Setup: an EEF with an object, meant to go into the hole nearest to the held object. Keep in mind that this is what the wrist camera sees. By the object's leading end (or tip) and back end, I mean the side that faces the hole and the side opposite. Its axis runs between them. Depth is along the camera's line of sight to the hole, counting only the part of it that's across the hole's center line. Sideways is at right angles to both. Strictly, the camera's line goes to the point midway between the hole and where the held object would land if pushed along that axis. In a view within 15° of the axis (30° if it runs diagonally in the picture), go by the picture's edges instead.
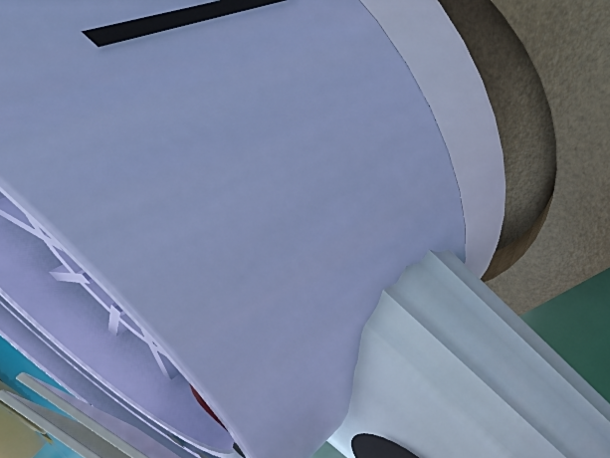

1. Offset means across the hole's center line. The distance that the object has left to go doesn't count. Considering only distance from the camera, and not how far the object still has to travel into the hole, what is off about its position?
It is too close to the camera

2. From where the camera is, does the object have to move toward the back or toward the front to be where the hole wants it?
back

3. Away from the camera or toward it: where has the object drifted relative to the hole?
Toward it

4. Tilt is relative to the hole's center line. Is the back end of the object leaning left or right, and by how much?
Left, 11.5°

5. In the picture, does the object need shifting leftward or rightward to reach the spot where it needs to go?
It needs shifting rightward.

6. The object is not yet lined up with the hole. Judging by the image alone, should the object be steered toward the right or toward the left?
Toward the right

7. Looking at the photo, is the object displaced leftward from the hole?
Yes
